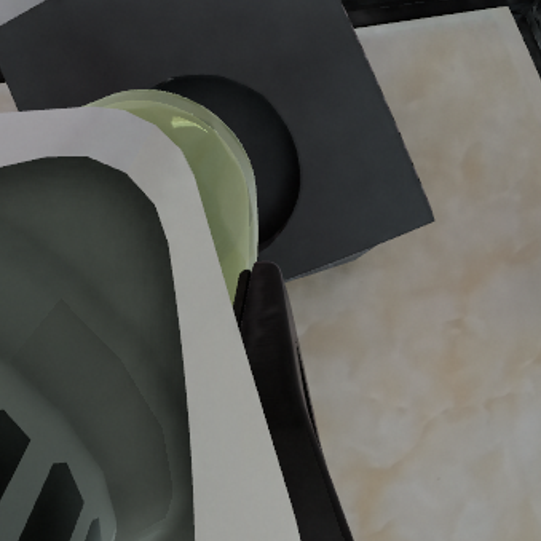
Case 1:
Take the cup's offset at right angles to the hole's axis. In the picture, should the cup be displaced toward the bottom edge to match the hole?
Yes
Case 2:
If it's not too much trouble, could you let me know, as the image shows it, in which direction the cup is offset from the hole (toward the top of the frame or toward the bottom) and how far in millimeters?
Toward the top of the frame, 1.4 mm
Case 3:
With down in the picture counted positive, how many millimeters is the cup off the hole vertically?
-1.4 mm
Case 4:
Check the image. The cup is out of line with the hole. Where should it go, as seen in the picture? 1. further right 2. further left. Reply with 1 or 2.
1
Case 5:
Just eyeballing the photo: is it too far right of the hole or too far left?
It's too far left.
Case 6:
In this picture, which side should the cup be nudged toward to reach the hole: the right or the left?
It should be nudged toward the right.
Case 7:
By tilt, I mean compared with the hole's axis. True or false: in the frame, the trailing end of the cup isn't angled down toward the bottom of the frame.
False
